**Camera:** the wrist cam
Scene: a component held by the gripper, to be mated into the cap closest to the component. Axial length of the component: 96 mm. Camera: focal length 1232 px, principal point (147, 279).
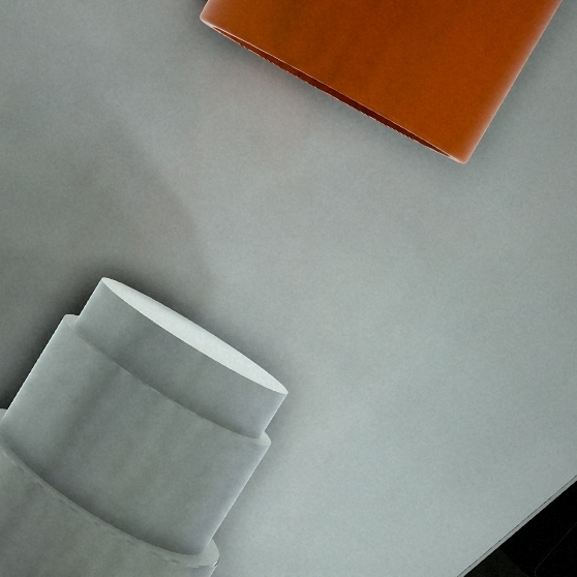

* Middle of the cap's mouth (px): (330, 91)
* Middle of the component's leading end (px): (194, 334)
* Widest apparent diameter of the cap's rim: 272 px
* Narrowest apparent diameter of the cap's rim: 7 px
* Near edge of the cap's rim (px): (332, 88)
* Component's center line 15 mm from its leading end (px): (114, 464)
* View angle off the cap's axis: 89°
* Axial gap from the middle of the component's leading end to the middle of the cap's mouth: 26.3 mm
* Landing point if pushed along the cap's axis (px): (331, 93)
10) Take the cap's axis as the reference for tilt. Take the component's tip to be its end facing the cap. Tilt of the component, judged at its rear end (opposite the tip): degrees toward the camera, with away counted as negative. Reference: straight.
6°
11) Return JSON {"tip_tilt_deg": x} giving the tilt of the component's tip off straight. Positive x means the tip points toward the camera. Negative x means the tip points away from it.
{"tip_tilt_deg": -6}
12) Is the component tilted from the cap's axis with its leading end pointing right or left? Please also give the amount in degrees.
2° right
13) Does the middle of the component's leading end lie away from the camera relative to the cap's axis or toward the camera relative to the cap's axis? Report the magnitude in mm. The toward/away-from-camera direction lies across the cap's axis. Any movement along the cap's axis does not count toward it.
Hard to tell from this view: somewhere between 9.0 mm toward and 7.0 mm away. I'd look again from closer, or from another side.
